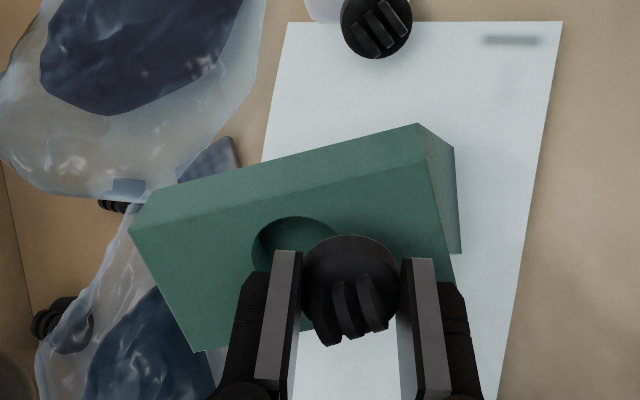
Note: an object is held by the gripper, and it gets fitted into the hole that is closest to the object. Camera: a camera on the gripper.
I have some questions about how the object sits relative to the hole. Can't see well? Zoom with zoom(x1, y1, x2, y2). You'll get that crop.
zoom(200, 50, 550, 400)
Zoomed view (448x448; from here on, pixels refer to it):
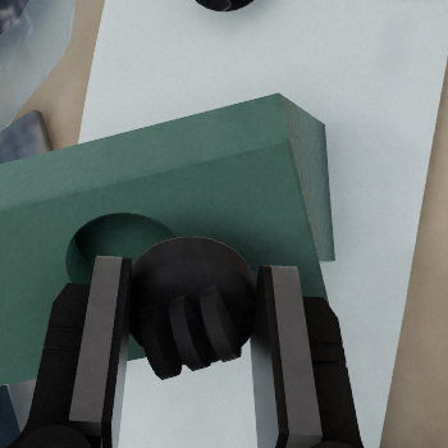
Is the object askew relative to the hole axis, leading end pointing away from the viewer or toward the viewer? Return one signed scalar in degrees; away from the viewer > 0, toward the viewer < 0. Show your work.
If it were straight, the object would be seen about 37° from end-on
It's seen about 37° from end-on
Its back end leans 37 - 37 = 0°
Answer: 0
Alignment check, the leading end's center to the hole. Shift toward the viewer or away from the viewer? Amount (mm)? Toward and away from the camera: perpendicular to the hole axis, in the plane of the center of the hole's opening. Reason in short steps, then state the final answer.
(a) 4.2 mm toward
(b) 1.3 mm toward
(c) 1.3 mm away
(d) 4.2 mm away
Leading end at x=190, y=288, hole at x=126, y=265
Gap along the axis ≈ 11.9 mm
Pushed straight in, it lands at x=191, y=256
Its miss has a component of 15.3 px toward the viewer
Scale that way ≈ 3.68 px/mm
Offset = 15.3 / 3.68 = 4.2 mm
Answer: d
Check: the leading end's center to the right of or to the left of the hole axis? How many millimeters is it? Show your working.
Leading end at x=190, y=288, hole at x=126, y=265
Gap along the axis ≈ 11.9 mm
Pushed straight in, it lands at x=191, y=256
Its miss has a component of 64.0 px to the right
Scale that way ≈ 4.47 px/mm
Offset = 64.0 / 4.47 = 14.3 mm
Answer: right, 14.3 mm
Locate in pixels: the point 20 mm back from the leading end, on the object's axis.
x=190, y=355
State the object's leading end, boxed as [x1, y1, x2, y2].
[126, 234, 255, 338]
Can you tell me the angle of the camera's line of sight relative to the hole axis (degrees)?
36°
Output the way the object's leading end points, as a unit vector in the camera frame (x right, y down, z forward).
[0.05, -0.50, 0.87]
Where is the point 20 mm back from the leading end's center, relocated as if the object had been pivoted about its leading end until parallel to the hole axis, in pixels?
x=189, y=354
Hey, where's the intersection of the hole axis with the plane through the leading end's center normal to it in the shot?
x=121, y=298
